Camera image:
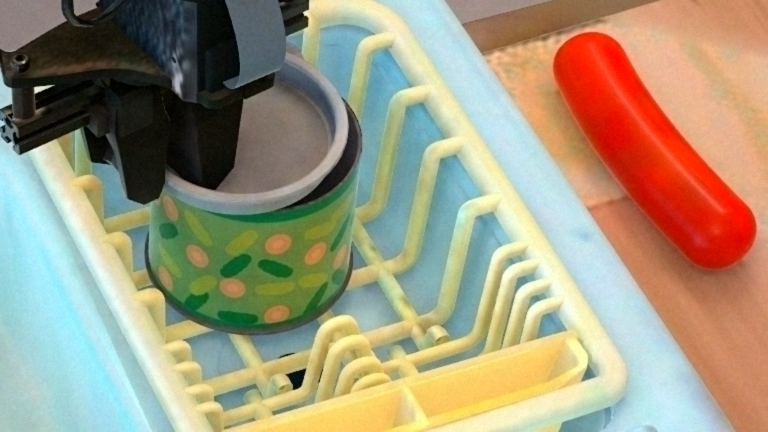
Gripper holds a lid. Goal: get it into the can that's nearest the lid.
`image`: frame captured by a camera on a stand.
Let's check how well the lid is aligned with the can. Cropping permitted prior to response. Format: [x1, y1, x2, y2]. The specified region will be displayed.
[0, 0, 430, 430]
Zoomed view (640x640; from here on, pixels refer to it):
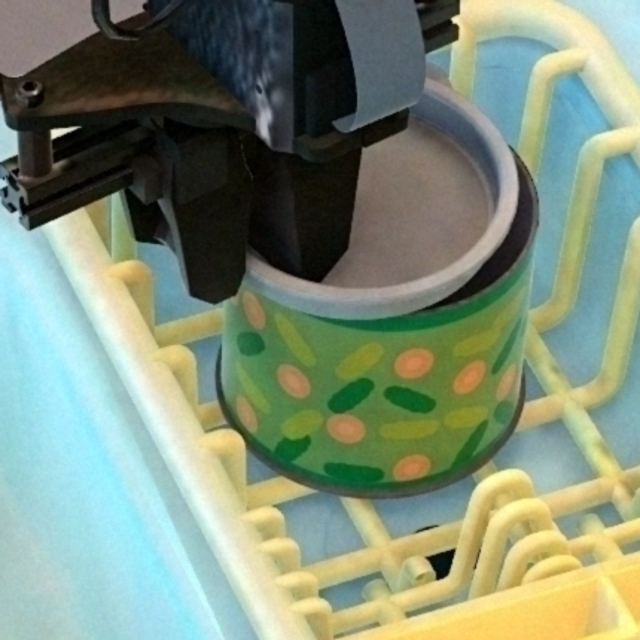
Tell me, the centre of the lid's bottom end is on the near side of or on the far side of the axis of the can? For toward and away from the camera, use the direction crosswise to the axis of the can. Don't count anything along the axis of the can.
near side
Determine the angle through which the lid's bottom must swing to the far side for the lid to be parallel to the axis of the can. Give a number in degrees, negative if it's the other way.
-1
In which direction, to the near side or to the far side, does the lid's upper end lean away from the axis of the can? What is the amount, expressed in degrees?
near side, 1 degree
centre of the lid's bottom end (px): (352, 212)
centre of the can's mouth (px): (384, 203)
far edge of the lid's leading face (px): (360, 109)
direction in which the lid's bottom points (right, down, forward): [-0.09, 0.66, 0.74]
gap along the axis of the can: 5.2 mm
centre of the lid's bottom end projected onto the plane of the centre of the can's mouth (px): (351, 230)
